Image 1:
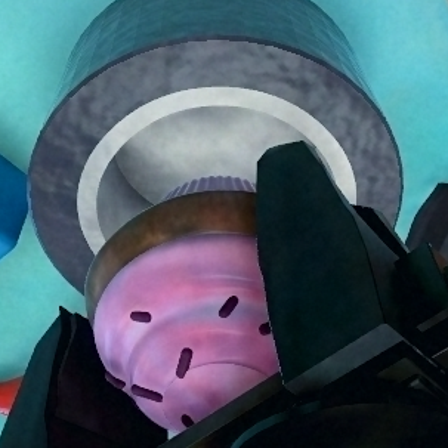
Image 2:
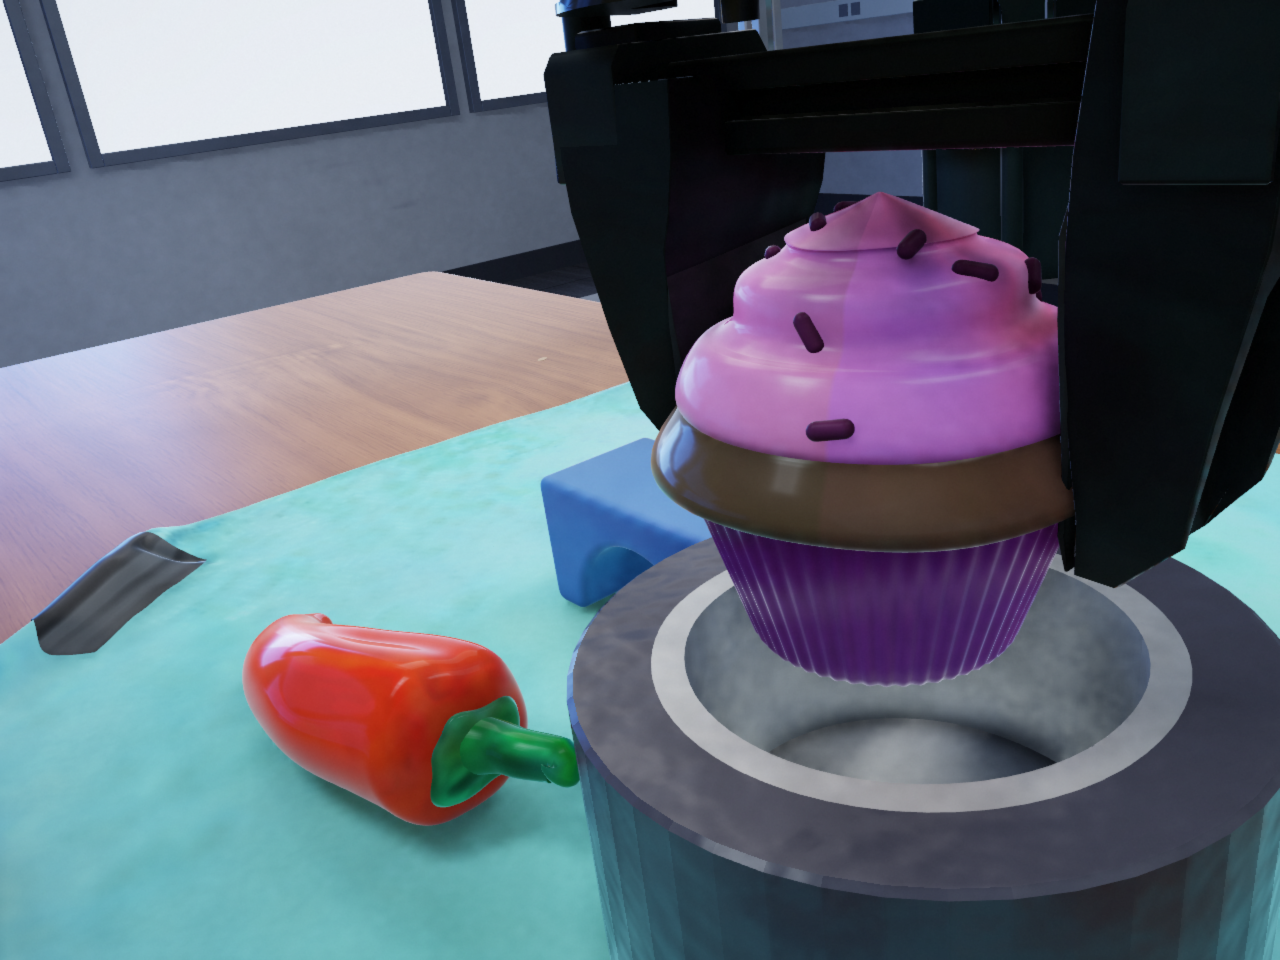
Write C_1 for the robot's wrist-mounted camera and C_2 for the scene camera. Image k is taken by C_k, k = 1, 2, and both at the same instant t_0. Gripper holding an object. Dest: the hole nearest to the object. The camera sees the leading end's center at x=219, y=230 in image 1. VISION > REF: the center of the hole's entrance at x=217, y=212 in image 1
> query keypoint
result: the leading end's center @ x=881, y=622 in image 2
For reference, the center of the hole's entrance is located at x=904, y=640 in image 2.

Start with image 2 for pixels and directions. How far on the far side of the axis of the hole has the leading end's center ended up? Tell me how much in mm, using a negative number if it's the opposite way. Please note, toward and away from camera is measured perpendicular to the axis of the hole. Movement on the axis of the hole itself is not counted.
-1

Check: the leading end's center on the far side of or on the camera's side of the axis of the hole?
Camera's side

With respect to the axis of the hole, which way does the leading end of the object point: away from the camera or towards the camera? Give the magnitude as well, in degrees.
Towards, 1°

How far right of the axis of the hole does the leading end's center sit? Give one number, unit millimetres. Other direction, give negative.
-3

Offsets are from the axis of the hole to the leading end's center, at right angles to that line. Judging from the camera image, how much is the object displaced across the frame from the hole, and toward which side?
3 mm toward the left
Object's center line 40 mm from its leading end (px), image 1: x=222, y=374
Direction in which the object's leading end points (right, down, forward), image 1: [-0.03, -0.56, 0.83]
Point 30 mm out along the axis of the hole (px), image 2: x=899, y=407
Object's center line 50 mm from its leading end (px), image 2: x=878, y=198
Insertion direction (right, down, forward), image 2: [0.12, 0.92, 0.37]
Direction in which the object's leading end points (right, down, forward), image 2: [0.09, 0.93, 0.36]
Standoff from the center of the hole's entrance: 3 mm
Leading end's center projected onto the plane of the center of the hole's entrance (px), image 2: x=882, y=643
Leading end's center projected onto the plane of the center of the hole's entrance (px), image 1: x=219, y=221
